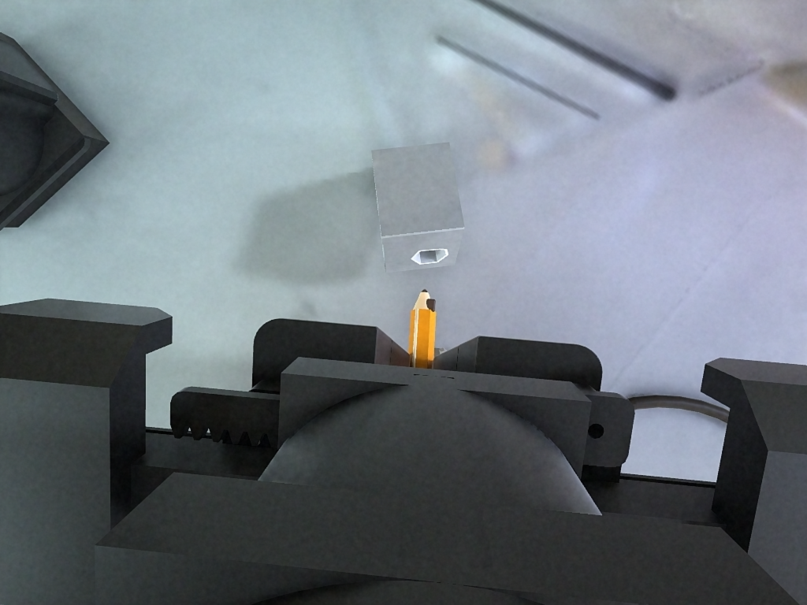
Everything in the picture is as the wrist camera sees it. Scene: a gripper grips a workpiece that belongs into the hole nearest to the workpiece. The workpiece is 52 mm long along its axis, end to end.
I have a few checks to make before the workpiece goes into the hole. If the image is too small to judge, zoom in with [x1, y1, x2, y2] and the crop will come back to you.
[350, 240, 520, 410]
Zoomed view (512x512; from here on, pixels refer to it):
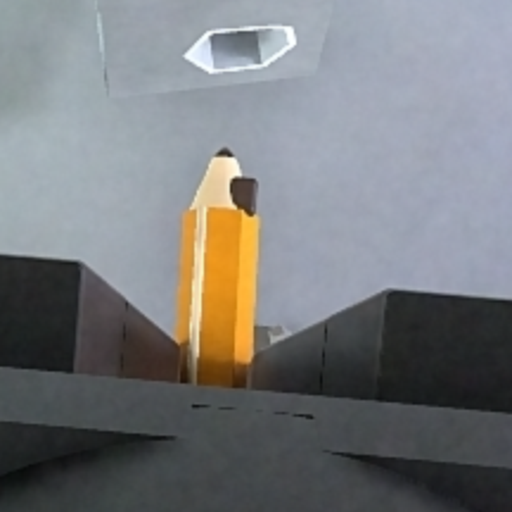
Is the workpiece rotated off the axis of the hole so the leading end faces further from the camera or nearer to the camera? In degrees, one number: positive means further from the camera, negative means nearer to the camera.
-4.3
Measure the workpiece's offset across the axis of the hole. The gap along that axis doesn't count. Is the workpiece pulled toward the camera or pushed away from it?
pushed
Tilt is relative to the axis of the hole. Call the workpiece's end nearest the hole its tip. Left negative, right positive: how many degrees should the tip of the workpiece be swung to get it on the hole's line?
-11.1°
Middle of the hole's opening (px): [240, 48]
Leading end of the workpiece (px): [225, 141]
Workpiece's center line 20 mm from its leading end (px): [217, 289]
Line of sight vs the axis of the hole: 67.0°
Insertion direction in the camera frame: [-0.12, -0.94, 0.31]
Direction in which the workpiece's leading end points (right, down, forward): [0.07, -0.97, 0.22]
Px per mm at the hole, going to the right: 7.5
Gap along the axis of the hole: 11 mm
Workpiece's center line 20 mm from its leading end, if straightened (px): [246, 286]
